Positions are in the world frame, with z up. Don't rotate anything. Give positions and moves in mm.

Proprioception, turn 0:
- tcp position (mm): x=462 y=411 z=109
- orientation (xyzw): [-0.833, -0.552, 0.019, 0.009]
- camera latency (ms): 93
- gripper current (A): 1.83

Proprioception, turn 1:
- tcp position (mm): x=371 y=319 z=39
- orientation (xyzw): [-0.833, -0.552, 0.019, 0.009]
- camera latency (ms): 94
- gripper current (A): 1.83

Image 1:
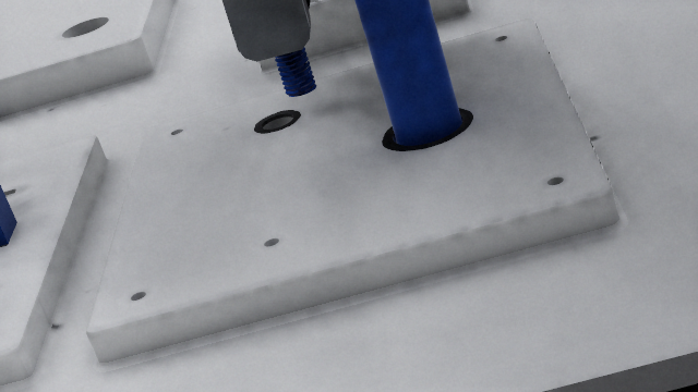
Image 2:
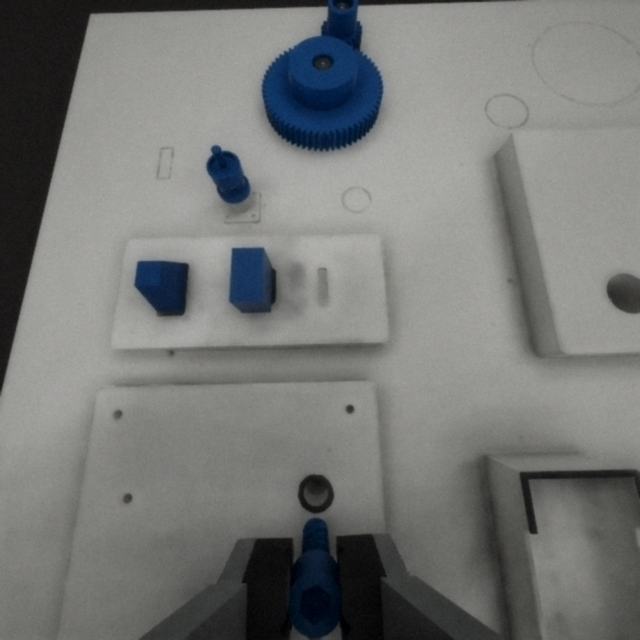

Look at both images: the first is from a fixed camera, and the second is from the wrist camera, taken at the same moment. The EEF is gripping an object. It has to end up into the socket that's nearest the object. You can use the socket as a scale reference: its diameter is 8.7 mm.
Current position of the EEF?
x=371 y=319 z=39
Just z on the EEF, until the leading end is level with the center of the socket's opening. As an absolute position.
x=371 y=319 z=33
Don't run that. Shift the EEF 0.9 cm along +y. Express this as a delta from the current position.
x=0 y=9 z=0
